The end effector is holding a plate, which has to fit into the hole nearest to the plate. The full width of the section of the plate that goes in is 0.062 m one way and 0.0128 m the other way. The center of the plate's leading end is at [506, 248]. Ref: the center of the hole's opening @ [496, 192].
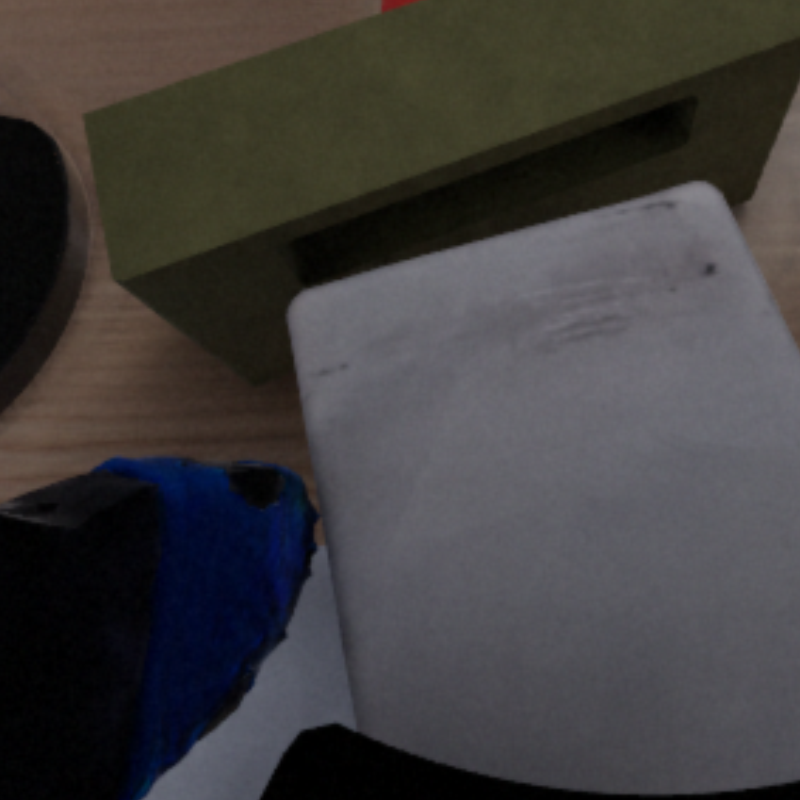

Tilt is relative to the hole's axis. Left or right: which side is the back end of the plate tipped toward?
Left

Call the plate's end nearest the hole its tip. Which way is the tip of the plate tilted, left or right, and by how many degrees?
Right, 3.3 degrees

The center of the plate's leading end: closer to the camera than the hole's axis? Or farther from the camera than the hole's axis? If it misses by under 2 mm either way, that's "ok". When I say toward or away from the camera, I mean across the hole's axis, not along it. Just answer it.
Closer

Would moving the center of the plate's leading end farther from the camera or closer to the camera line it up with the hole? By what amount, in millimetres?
7.2 mm farther

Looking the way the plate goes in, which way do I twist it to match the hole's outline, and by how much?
Counterclockwise, 3.4°

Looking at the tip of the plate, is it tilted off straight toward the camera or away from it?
Away
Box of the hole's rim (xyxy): [272, 92, 700, 286]
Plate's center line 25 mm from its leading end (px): [560, 414]
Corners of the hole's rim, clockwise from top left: [272, 247], [700, 92], [687, 145], [303, 286]
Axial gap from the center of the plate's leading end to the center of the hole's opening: 11.8 mm
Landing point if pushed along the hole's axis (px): [478, 178]
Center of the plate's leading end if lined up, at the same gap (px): [523, 259]
